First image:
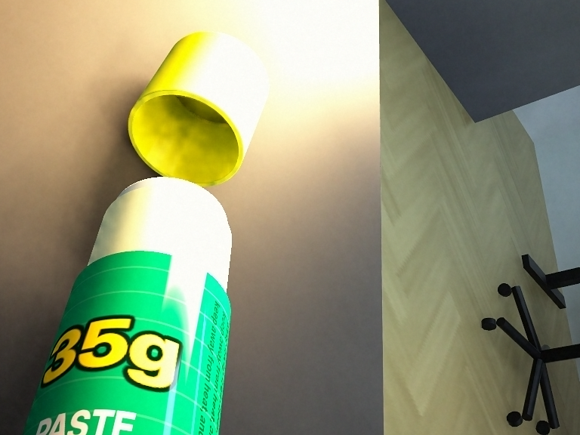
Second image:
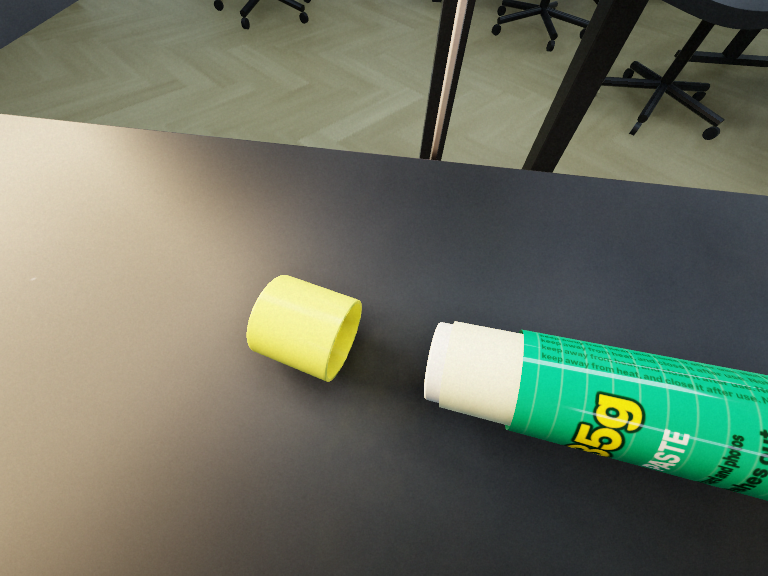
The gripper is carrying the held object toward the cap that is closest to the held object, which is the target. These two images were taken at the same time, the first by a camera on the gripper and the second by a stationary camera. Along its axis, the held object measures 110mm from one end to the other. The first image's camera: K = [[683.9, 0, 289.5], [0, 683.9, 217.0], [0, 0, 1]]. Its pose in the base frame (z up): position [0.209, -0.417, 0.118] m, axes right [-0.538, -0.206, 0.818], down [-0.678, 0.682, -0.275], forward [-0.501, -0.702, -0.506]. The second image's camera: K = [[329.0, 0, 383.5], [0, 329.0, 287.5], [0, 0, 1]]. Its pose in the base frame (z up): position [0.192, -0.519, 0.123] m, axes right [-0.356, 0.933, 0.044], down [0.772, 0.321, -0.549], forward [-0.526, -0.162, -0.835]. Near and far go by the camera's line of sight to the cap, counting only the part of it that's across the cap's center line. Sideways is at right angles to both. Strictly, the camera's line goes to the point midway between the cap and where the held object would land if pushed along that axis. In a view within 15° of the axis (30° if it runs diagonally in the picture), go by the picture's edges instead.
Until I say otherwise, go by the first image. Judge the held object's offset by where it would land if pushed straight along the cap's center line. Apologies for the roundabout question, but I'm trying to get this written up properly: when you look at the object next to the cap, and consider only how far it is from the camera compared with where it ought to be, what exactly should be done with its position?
Move it farther from the camera

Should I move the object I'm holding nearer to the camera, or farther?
I should move it farther.

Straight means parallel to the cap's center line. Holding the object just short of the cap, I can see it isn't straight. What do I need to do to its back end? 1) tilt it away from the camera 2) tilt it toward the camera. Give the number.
1
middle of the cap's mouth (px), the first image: (185, 141)
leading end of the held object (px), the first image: (170, 221)
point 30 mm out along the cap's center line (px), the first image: (142, 224)
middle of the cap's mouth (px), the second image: (345, 340)
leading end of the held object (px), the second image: (432, 359)
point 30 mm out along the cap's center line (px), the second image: (426, 371)
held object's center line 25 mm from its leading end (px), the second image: (514, 378)
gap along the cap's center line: 30 mm
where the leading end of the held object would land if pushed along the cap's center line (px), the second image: (345, 327)
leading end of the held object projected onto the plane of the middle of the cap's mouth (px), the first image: (211, 136)

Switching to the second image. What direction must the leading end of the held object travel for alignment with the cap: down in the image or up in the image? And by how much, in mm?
4 mm down

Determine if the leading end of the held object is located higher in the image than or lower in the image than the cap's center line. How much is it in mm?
4 mm higher
